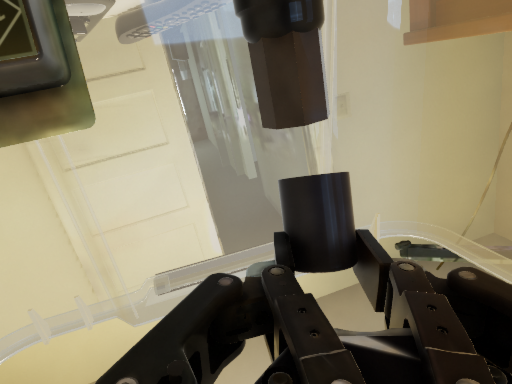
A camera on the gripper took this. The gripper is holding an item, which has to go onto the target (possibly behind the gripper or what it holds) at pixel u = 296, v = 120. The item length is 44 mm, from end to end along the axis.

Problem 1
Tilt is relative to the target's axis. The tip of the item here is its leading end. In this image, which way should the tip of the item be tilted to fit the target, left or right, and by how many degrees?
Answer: Left, 2 degrees

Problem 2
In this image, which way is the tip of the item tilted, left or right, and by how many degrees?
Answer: Right, 2 degrees

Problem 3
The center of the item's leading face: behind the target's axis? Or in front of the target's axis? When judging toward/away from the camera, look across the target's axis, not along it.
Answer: Behind

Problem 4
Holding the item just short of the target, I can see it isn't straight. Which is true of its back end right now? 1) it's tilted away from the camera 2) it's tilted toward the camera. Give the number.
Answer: 2

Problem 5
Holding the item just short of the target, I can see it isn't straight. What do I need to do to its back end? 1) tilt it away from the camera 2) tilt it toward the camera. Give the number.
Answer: 1
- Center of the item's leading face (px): (312, 175)
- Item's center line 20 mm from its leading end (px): (317, 216)
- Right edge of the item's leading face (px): (349, 171)
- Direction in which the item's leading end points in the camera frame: [-0.11, -0.99, -0.01]
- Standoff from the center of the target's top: 30.2 mm
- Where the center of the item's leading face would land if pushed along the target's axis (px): (304, 114)
